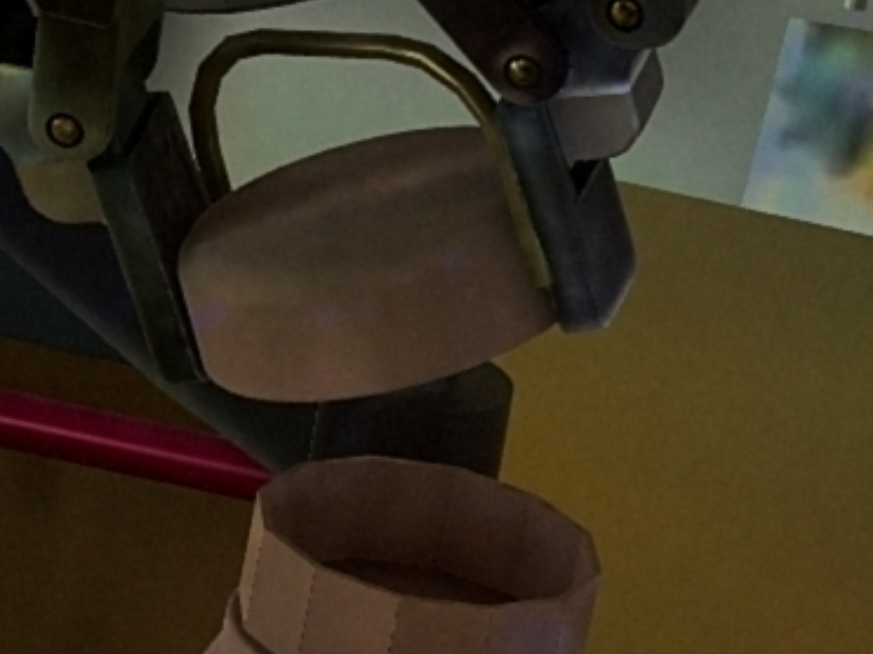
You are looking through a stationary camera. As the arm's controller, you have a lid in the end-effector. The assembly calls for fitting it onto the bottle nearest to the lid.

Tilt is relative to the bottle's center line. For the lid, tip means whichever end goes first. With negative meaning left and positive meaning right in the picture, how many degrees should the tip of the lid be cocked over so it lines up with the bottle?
-25°
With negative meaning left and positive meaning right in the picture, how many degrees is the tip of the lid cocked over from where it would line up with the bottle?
25°
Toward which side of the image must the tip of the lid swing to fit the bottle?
Left
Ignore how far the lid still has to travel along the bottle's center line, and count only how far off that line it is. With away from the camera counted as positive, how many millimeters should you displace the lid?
3.3 mm
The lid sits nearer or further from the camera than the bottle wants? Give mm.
Nearer, 3.3 mm.
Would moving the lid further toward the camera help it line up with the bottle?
No
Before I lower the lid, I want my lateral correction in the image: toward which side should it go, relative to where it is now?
The right.
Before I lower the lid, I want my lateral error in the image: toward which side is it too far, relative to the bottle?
The left.
